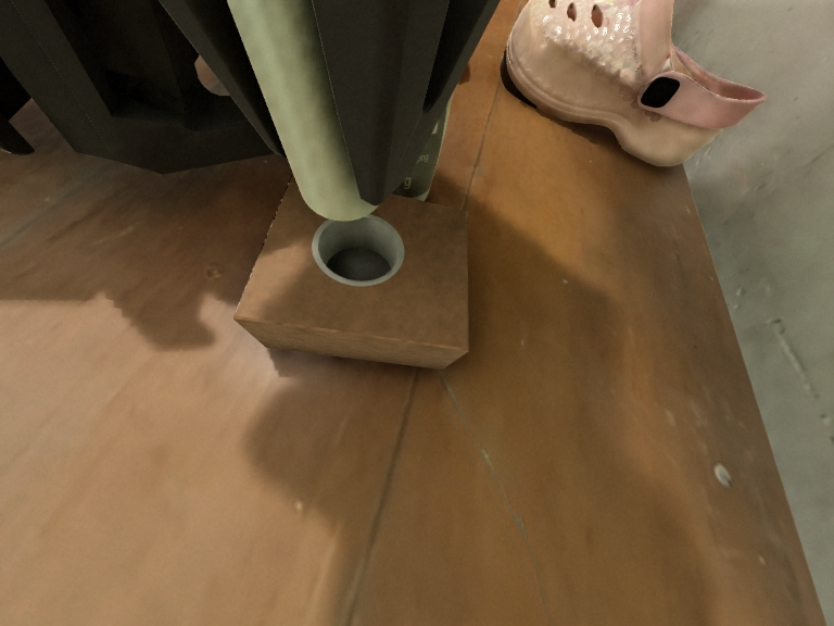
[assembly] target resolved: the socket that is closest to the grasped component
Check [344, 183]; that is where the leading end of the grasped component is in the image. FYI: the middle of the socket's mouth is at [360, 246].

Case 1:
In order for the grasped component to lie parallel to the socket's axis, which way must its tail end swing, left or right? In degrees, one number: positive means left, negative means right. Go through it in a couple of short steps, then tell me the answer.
Lower end at [344, 183]
20 mm back along its center line: [314, 74]
If it were straight, that would be at [337, 56]
The difference has a component of 23.0 px left
At about 8.26 px/mm, that's 23.0 / 8.26 = 2.8 mm
Its tail end leans asin(2.8 / 20) = 8° that way, so its lower end points right
=> -8
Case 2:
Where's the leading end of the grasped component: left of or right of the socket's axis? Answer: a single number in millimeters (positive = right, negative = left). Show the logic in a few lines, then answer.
Lower end at [344, 183], socket at [360, 246]
Gap along the axis ≈ 23.6 mm
Pushed straight in, it lands at [347, 253]
Its miss has a component of 12.4 px left
Scale that way ≈ 3.57 px/mm
Offset = 12.4 / 3.57 = 3.5 mm
=> -3.5
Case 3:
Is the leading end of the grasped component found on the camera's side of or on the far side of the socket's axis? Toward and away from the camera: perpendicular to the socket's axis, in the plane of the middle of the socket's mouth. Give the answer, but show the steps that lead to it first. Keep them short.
Lower end at [344, 183], socket at [360, 246]
Gap along the axis ≈ 23.6 mm
Pushed straight in, it lands at [347, 253]
Its miss has a component of 7.4 px towards the camera
Scale that way ≈ 2.86 px/mm
Offset = 7.4 / 2.86 = 2.6 mm
=> camera's side
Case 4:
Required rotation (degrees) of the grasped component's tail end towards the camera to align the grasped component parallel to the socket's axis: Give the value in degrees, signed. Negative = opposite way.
-12
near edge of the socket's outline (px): [360, 281]
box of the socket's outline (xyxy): [318, 216, 398, 281]
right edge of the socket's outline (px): [398, 248]
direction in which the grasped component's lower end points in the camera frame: [-0.09, 0.20, 0.98]
